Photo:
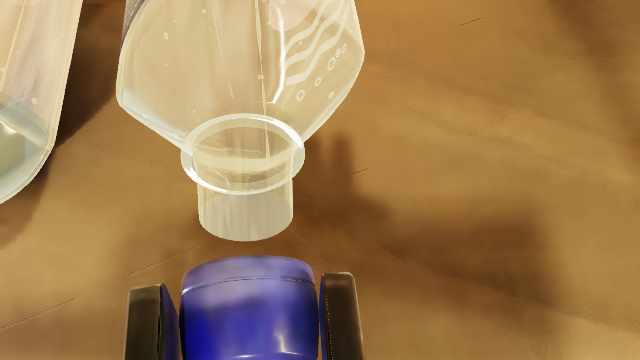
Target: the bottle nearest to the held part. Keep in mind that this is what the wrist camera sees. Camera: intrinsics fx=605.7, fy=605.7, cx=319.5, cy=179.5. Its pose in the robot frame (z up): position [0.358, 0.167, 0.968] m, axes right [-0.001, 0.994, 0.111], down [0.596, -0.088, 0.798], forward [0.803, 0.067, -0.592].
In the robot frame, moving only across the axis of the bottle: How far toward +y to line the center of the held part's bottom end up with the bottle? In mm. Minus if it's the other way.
0.5
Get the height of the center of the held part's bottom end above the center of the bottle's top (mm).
14.3
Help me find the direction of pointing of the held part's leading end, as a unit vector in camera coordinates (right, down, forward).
[-0.09, -0.92, 0.39]
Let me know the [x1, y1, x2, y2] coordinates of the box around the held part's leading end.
[181, 254, 312, 288]
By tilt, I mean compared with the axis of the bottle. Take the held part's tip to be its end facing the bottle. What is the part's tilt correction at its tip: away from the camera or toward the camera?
The tip needs 13.6° away from the camera.
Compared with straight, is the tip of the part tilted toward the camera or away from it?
The tip is tilted 13.6° toward the camera.
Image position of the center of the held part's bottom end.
(248, 272)
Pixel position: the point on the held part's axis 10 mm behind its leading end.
(249, 316)
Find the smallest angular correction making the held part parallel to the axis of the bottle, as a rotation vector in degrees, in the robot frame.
[-1, -14, 0]
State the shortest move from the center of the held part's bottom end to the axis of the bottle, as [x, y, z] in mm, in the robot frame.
[-1.8, 0.5, 0.0]
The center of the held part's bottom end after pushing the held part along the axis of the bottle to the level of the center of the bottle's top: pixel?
(245, 221)
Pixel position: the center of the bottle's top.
(246, 216)
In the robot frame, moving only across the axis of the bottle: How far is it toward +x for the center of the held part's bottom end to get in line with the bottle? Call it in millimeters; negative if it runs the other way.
-1.8
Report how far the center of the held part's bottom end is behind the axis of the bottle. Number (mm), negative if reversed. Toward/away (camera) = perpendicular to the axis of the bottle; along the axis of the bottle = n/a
1.8
